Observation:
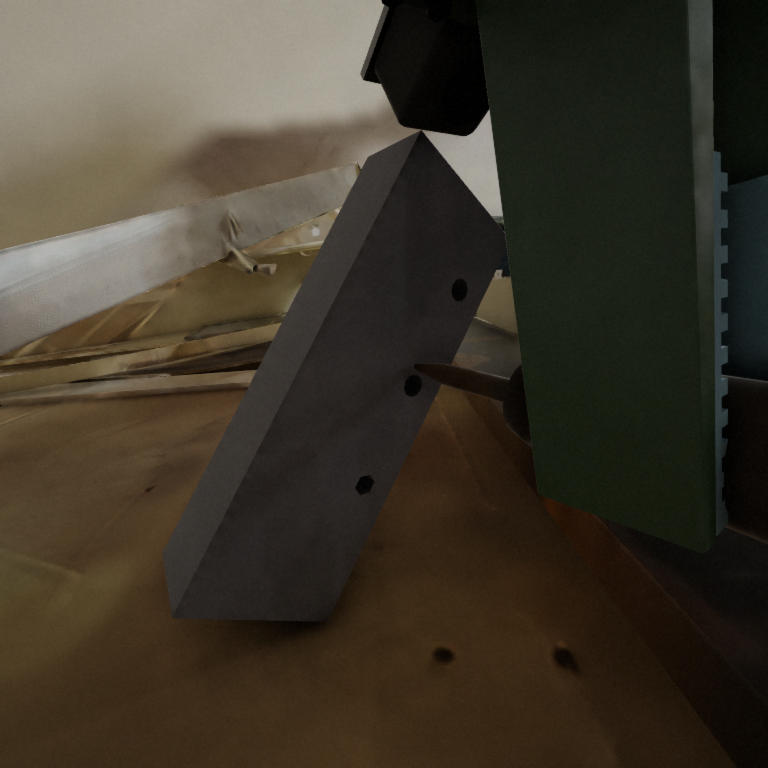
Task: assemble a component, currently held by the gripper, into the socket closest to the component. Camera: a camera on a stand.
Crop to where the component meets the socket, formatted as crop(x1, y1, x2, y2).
crop(380, 300, 500, 420)
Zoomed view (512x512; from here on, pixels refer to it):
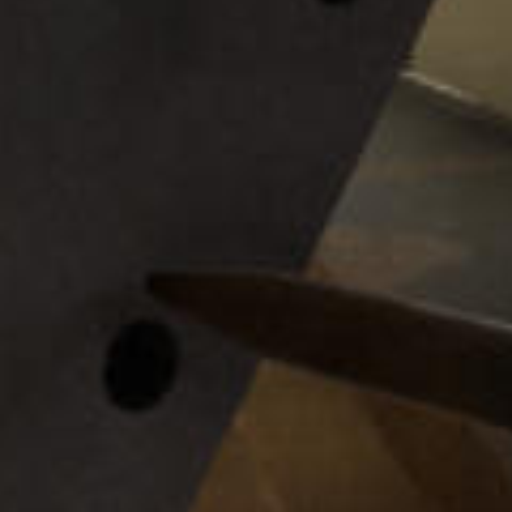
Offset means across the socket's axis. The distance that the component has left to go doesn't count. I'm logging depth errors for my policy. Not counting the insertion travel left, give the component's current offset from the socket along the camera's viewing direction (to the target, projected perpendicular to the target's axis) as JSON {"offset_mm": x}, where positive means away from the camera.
{"offset_mm": -2.3}
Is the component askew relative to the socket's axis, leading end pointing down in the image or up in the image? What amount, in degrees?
0 deg
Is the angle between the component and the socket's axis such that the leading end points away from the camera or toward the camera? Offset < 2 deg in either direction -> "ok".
ok
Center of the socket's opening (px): x=141, y=365
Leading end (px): x=154, y=284
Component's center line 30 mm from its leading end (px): x=478, y=373
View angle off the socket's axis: 41 deg
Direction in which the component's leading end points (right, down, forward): [-0.55, -0.21, 0.81]
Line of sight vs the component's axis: 40 deg
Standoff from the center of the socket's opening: 1.2 mm
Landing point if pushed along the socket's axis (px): x=144, y=281
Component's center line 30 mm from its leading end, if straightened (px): x=480, y=377
